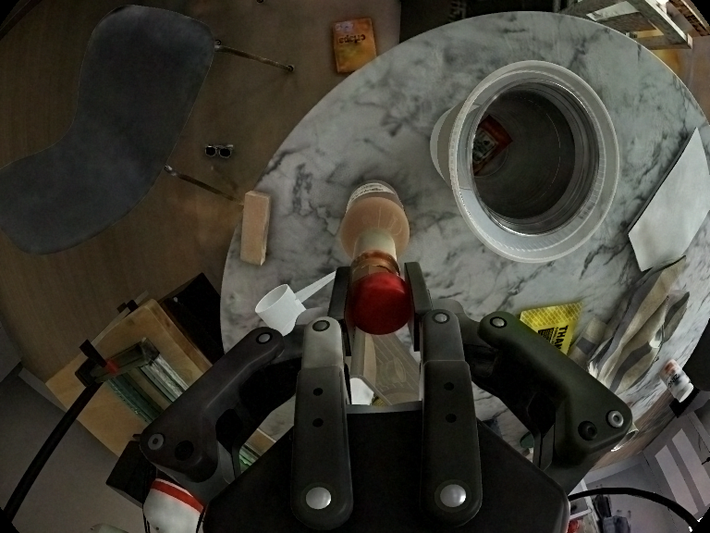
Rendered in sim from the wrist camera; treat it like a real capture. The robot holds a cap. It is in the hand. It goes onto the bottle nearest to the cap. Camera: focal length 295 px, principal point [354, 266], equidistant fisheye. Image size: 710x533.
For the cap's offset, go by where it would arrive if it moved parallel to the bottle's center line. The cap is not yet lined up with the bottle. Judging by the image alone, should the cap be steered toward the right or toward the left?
Toward the left
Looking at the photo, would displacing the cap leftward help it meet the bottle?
Yes
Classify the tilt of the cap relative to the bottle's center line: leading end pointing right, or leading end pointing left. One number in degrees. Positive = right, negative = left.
1
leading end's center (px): [379, 296]
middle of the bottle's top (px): [371, 295]
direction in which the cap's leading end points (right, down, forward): [0.08, -0.44, 0.90]
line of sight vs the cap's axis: 32°
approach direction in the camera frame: [0.07, -0.44, 0.90]
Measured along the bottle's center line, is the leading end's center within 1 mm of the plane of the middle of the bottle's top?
yes
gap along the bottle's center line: 0.6 mm
